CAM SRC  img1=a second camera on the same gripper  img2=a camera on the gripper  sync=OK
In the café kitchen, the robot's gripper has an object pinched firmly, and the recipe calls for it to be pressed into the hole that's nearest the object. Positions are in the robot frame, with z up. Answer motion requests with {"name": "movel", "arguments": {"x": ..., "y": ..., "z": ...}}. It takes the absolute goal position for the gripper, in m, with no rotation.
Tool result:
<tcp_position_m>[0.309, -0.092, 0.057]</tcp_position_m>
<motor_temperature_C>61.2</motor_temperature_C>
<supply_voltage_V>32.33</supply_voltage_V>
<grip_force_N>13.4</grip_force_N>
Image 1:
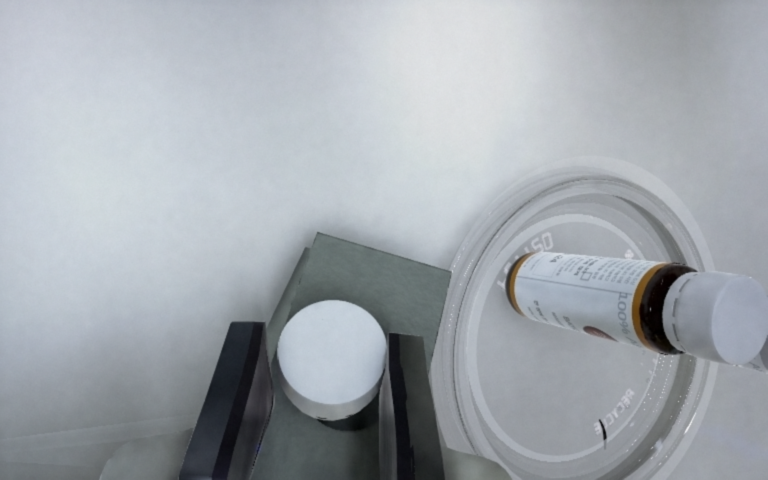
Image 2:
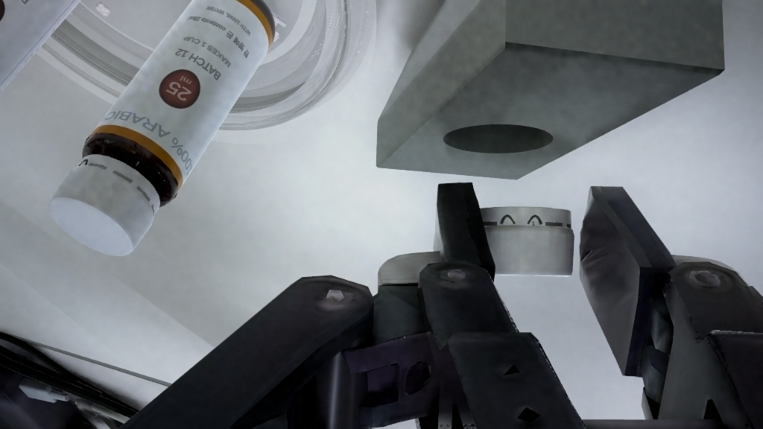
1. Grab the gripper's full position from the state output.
[0.309, -0.092, 0.057]
